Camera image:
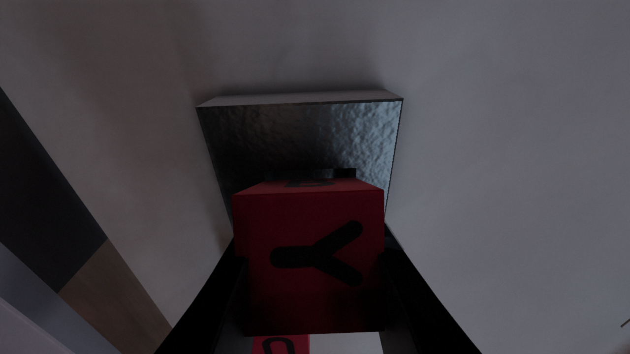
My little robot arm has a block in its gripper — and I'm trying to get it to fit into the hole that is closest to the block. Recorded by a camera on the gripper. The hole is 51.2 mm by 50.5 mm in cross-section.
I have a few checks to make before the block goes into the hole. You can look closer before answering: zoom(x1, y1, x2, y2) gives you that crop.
zoom(170, 74, 450, 354)
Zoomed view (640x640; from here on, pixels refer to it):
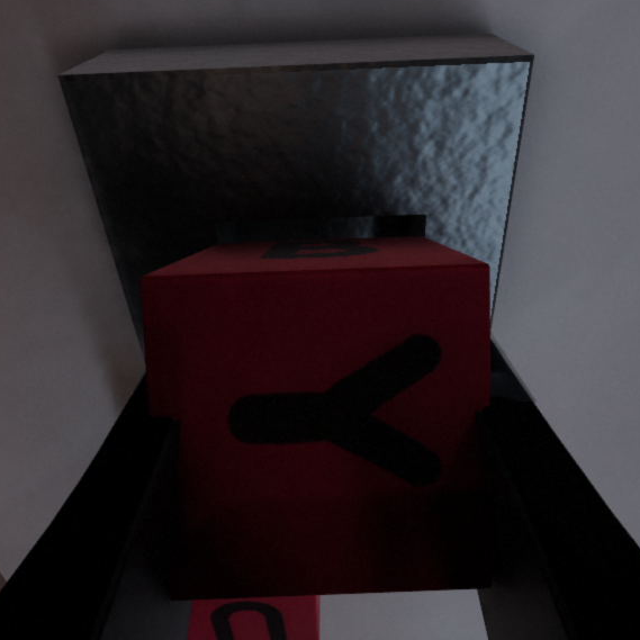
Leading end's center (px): (324, 338)
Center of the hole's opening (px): (324, 302)
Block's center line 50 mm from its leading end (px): (322, 434)
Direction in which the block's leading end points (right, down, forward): [-0.01, -0.08, 1.00]
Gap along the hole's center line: 11.5 mm
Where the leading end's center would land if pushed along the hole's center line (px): (324, 309)
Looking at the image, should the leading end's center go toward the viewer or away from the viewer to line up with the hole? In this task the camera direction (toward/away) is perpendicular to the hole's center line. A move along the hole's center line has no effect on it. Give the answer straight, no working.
Toward
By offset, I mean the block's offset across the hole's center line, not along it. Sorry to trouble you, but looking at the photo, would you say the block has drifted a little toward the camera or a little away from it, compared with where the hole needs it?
away
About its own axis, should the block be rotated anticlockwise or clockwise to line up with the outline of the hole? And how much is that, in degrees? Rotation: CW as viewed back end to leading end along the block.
0 degrees
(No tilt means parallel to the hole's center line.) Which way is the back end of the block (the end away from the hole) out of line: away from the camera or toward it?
Toward it
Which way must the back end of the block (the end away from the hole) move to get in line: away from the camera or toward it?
Away from the camera
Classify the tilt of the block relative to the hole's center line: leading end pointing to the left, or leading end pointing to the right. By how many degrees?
0 degrees
